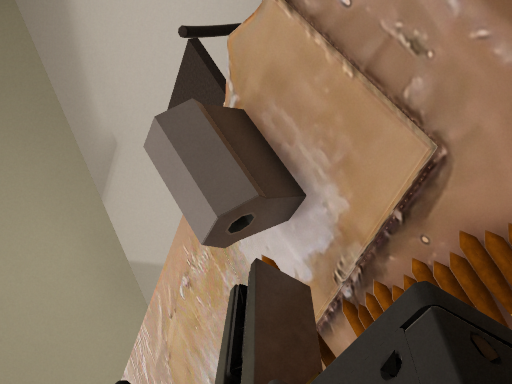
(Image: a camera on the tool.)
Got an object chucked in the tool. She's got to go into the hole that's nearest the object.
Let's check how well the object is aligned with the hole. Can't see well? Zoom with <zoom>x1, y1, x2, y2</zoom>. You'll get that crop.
<zoom>210, 180, 310, 280</zoom>
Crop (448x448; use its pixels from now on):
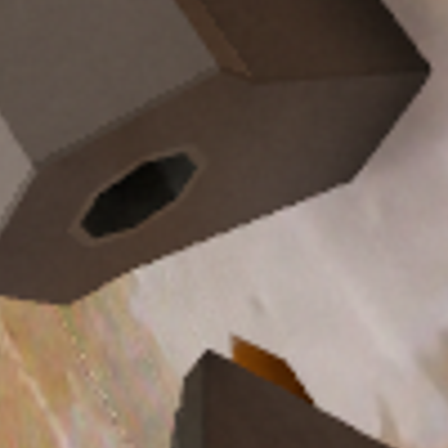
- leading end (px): [230, 333]
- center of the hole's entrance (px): [139, 196]
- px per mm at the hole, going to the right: 10.8
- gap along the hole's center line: 14.8 mm
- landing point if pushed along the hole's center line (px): [148, 206]
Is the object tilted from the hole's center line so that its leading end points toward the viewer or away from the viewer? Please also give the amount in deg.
6.0° toward
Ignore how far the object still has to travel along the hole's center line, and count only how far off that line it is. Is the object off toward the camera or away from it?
away
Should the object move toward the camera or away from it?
toward
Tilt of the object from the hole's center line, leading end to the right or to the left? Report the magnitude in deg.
0.0°
